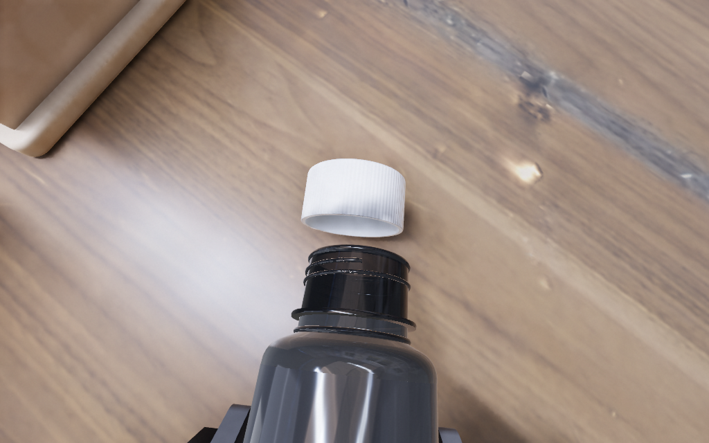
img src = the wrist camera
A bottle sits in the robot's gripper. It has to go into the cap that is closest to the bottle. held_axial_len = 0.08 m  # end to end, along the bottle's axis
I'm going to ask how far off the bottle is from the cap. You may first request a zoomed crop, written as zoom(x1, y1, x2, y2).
zoom(180, 93, 530, 443)
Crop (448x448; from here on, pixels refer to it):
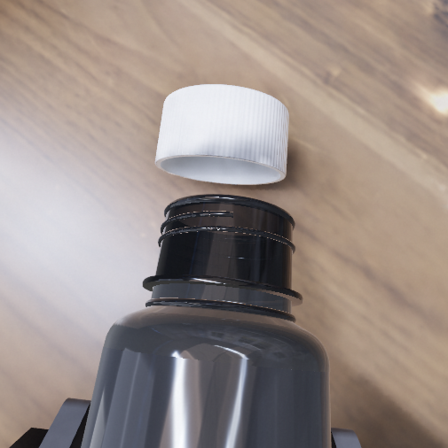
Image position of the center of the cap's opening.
(220, 171)
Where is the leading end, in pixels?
(229, 217)
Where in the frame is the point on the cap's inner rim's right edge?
(280, 177)
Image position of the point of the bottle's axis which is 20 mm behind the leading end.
(221, 301)
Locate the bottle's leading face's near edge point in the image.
(233, 192)
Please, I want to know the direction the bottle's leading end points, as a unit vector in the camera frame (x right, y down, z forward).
[0.10, -0.88, 0.46]
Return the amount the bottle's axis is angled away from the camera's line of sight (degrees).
71°
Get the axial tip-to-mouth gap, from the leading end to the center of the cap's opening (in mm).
13 mm
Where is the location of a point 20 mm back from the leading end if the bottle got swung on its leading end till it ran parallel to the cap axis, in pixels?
(221, 301)
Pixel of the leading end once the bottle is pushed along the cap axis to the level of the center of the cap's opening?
(233, 166)
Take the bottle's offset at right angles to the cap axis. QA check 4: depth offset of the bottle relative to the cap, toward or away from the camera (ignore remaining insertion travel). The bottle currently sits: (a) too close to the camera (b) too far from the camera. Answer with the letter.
a
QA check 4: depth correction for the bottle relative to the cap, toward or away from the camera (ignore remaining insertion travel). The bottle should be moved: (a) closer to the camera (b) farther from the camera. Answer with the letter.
b
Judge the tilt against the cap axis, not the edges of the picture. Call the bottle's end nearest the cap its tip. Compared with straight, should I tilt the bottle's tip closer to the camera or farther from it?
Closer to the camera.
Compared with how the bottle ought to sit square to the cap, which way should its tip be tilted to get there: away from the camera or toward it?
Toward it
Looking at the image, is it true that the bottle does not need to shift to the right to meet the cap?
Yes
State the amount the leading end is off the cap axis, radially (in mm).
9 mm
